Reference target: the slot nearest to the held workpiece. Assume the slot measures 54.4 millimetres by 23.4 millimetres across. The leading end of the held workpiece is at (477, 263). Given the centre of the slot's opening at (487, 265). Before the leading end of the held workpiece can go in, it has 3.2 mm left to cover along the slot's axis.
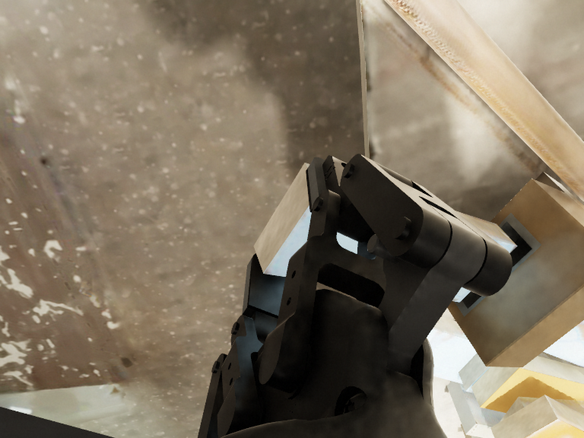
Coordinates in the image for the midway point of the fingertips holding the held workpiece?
(299, 225)

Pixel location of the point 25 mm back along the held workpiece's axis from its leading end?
(452, 258)

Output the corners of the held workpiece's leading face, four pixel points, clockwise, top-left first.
(496, 224), (517, 246), (459, 302), (443, 279)

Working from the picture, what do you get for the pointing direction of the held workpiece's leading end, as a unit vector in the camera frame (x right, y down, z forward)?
[0.82, 0.19, 0.55]

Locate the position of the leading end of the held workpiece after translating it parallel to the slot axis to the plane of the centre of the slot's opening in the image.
(481, 264)

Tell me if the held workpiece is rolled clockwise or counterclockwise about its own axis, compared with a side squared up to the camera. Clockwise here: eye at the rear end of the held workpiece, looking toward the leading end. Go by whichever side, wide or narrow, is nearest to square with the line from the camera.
Clockwise

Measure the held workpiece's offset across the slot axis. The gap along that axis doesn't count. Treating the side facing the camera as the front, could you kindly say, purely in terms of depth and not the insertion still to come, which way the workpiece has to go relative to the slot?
Toward the front
